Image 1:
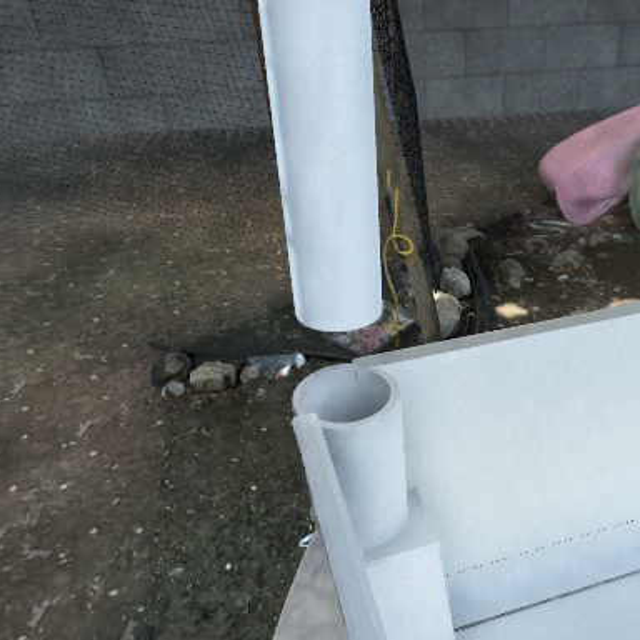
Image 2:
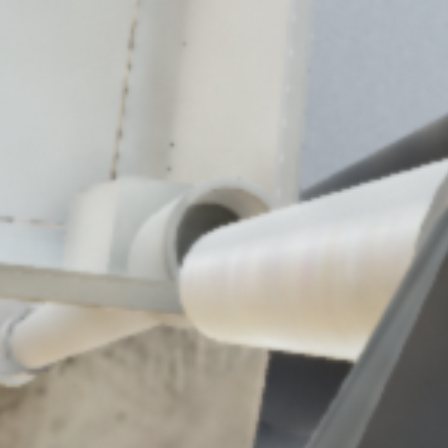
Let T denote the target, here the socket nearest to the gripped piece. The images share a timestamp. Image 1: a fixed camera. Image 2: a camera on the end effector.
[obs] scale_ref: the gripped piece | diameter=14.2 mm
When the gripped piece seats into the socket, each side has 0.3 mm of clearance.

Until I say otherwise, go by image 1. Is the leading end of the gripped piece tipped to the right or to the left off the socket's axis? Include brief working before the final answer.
Leading end at (339,312)
30 mm back along its center line: (324,121)
If it were straight, that would be at (316,126)
The difference has a component of 8.4 px to the right
At about 7.2 px/mm, that's 8.4 / 7.2 = 1.2 mm
Its rear end leans asin(1.2 / 30) = 2° that way, so its leading end points to the left
Final answer: Left
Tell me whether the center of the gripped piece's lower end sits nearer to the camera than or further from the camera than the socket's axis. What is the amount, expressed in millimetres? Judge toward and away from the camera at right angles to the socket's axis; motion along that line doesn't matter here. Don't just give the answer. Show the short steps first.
Image 1: leading end at (339,312), socket at (346,393)
Image 2: leading end at (232,283), socket at (228,243)
Let g be the gap along the axis, d the offset away from image 1's camera, and s the offset to the right in image 1
s ≈ 0.6 mm
In image 1 it looks 13.6 mm out along the axis: 0.79 g + 0.61 d = 13.6
In image 2 it looks -1.5 mm out along the axis: 0.24 g - 0.61 d - 0.75 s = -1.5
Solving: g = 12.2 mm, d = 6.5 mm
Final answer: Further, 6.5 mm
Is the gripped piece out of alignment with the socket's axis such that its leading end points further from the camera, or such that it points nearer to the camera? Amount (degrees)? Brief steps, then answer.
If it were straight, the gripped piece would be seen about 59° from end-on
It's seen about 64° from end-on
Its rear end leans 64 - 59 = 5° further from the camera, so its leading end points nearer to the camera
Final answer: Nearer, 5 degrees
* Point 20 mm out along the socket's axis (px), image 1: (333,290)
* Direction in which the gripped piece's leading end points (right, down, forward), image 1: [-0.02, 0.83, 0.55]
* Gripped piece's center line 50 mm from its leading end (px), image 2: (316,276)
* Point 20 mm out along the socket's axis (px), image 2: (262,226)
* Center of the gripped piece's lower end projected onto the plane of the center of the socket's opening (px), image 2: (212,291)
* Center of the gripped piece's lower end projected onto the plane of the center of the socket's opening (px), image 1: (346,371)
